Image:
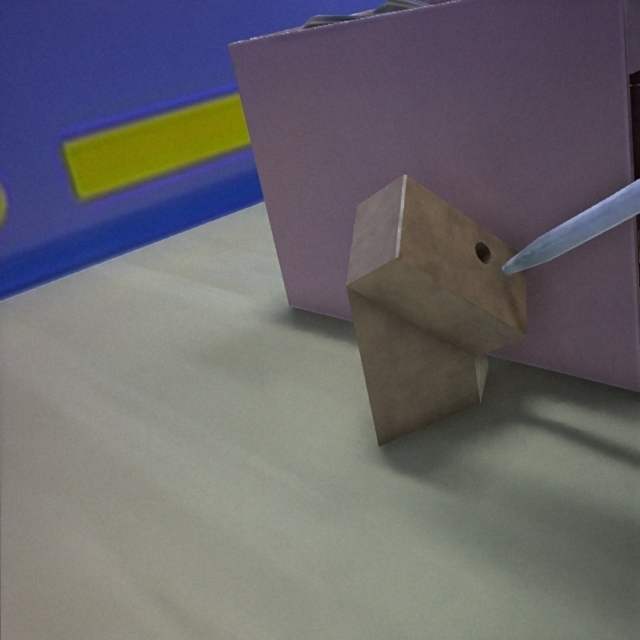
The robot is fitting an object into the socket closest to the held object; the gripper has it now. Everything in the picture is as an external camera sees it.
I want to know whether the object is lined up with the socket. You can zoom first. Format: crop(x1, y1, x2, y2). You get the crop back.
crop(440, 160, 620, 340)
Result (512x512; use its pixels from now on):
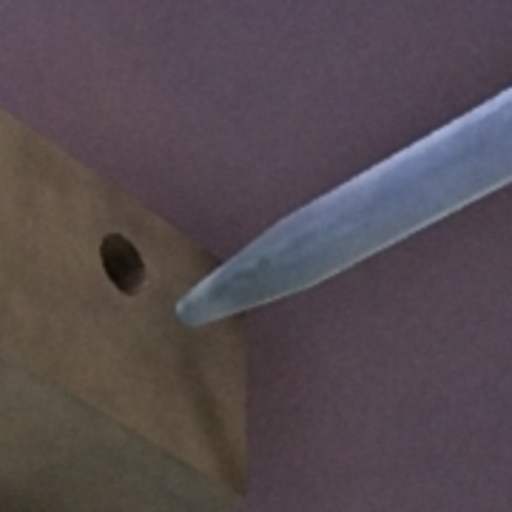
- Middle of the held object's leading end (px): (189, 312)
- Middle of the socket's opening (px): (123, 264)
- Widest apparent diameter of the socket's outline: 69 px
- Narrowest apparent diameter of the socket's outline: 39 px
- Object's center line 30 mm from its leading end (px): (413, 184)
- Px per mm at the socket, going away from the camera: 5.7
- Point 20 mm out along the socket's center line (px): (292, 179)
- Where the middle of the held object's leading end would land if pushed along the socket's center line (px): (165, 323)
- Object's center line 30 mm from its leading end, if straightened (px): (460, 184)
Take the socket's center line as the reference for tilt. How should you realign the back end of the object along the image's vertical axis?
Tilt it down
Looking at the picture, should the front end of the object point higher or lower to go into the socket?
higher
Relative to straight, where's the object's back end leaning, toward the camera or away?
It's leaning toward the camera.
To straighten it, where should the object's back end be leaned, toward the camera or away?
It should be leaned away from the camera.
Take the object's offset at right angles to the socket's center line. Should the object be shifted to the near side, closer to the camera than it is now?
Yes
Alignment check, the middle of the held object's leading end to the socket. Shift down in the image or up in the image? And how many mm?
Up, 7.0 mm
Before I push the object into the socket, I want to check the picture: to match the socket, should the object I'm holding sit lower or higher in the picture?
higher
